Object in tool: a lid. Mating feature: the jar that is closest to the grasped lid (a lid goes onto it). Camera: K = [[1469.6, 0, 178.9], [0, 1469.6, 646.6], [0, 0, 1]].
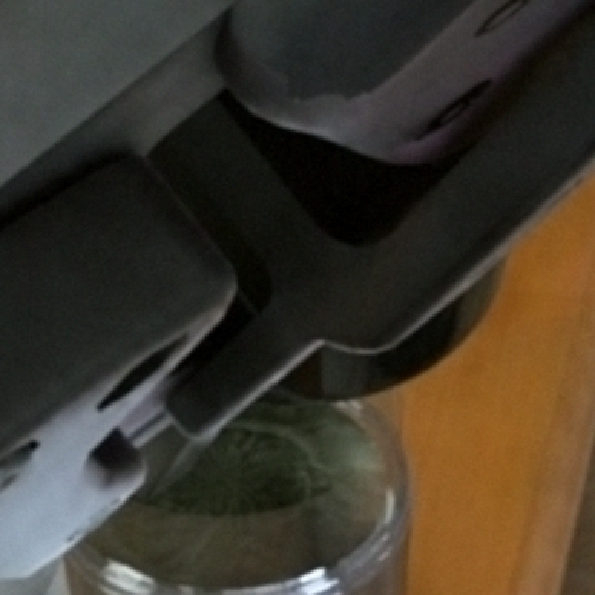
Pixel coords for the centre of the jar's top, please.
[227, 401]

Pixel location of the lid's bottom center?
[299, 229]

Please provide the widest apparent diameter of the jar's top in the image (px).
349 px

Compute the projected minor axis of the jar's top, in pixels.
226 px

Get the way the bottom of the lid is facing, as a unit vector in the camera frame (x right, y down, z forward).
[0.04, 0.39, 0.92]

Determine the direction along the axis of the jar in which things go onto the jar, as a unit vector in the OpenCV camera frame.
[0.07, 0.65, 0.75]

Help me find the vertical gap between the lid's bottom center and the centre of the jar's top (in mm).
18 mm

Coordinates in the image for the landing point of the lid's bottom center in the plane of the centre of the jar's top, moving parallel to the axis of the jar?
[301, 359]

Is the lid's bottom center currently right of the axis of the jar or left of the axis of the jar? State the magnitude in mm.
Right, 9 mm

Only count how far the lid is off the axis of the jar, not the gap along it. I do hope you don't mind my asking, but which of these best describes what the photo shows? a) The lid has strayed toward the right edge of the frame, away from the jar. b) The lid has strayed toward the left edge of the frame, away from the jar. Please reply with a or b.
a

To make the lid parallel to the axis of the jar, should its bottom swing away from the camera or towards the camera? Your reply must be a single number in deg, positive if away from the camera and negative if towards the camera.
-18

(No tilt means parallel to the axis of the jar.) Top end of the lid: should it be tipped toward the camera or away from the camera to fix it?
away

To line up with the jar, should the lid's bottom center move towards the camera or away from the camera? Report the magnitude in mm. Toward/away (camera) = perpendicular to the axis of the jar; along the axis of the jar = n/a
Towards, 7 mm

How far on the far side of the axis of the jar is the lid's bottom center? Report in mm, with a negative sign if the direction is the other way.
+7

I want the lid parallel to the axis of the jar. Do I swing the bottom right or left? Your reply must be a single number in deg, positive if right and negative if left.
+2

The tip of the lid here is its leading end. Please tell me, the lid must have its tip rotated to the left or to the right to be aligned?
To the right.
